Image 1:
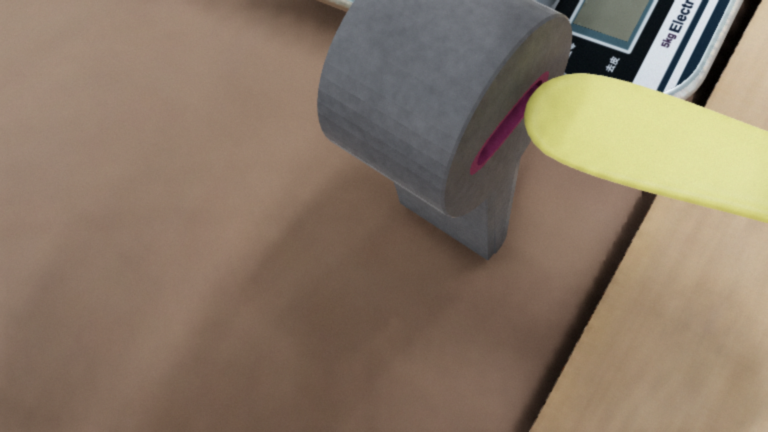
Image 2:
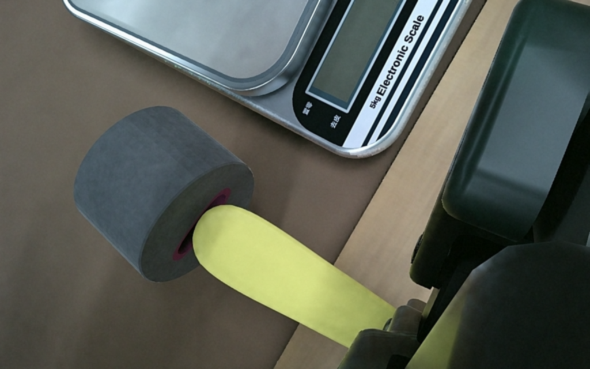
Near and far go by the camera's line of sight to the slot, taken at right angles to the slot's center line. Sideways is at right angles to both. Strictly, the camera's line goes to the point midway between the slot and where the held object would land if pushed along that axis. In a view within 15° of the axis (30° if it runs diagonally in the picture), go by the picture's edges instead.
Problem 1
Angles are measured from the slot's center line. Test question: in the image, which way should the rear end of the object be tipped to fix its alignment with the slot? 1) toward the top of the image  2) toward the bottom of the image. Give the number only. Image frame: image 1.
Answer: 2

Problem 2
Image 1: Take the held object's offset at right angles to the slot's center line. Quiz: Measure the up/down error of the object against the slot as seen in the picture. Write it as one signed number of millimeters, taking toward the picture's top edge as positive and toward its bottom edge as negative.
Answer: +6 mm

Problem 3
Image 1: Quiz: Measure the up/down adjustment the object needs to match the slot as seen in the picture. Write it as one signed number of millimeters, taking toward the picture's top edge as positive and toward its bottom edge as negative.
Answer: -6 mm

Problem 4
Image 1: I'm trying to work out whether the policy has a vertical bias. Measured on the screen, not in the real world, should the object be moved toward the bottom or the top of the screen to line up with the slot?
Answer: Bottom

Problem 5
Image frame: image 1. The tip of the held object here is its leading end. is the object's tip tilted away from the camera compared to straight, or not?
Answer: no

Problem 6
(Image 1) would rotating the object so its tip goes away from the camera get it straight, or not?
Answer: yes

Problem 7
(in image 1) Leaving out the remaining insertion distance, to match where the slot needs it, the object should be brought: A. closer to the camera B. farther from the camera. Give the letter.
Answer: B

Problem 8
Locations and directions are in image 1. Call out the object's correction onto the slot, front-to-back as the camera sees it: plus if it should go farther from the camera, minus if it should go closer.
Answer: +7 mm

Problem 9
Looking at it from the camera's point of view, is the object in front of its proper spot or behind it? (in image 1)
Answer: front
